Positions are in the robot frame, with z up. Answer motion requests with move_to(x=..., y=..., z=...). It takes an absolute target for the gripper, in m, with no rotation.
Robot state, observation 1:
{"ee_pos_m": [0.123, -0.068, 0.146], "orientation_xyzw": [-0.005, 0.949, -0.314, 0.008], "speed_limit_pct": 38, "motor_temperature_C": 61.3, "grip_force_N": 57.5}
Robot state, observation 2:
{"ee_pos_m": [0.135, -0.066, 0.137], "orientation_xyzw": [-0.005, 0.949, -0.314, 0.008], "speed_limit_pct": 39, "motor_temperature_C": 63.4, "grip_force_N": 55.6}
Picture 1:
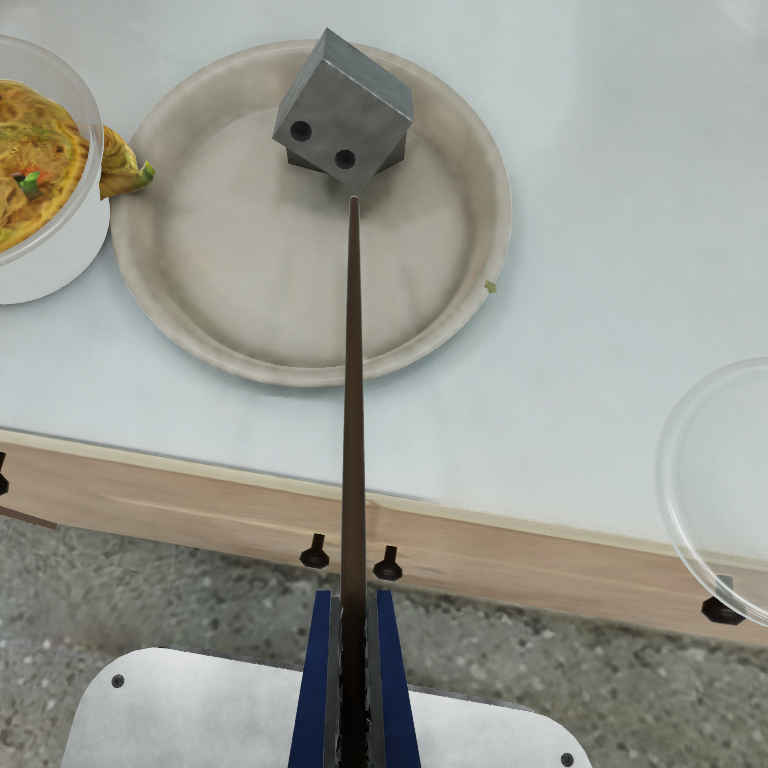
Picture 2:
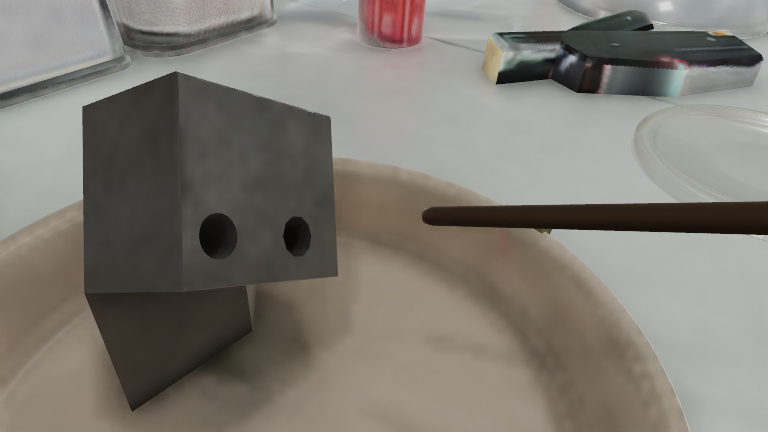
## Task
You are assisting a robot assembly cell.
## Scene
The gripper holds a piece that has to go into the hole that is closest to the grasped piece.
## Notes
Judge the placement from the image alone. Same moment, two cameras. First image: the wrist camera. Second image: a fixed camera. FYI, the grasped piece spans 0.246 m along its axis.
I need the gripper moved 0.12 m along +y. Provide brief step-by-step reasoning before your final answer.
Now at [0.135, -0.066, 0.137]
Move by [0.000, 0.120, 0.000]
x: 0.135 + 0.000 = 0.135
y: -0.066 + 0.120 = 0.054
z: 0.137 + 0.000 = 0.137
So: move_to(x=0.135, y=0.054, z=0.137)
